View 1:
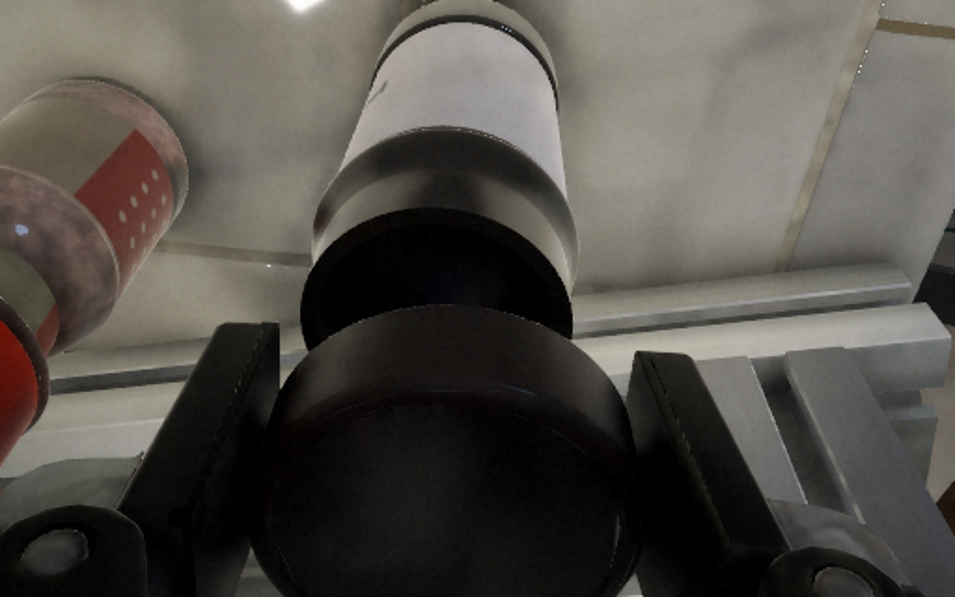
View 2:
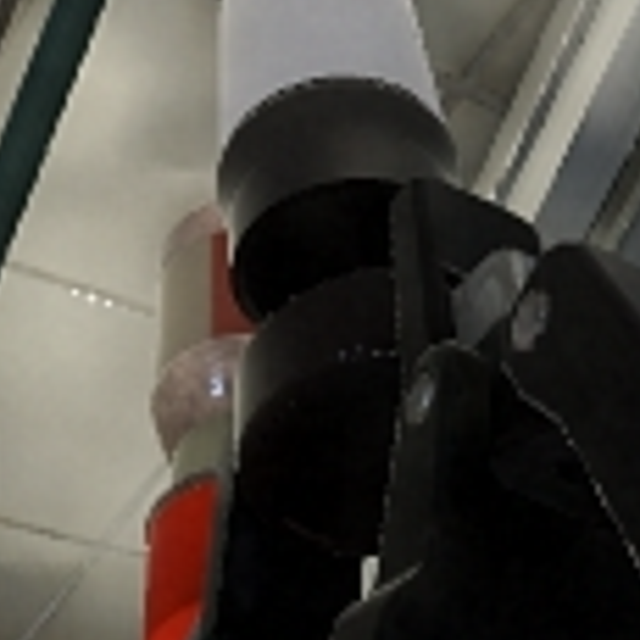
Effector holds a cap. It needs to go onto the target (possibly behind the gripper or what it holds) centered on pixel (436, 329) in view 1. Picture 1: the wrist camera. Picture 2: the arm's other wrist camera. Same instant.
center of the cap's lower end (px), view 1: (450, 454)
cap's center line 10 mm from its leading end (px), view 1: (447, 514)
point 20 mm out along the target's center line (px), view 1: (426, 421)
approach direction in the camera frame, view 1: [0.02, -0.55, 0.83]
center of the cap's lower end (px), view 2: (390, 378)
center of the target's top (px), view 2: (351, 271)
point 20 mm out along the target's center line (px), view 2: (365, 369)
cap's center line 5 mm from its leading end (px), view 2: (394, 406)
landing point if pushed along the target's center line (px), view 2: (370, 260)
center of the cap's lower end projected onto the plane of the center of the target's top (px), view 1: (458, 340)
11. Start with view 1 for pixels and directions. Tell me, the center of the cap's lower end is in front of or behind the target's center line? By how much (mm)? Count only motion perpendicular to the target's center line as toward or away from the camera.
1.7 mm behind
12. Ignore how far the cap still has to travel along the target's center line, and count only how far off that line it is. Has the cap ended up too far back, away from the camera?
Yes
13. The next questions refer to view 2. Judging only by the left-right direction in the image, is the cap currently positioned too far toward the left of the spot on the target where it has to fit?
No
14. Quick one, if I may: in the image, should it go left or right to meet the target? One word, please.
left
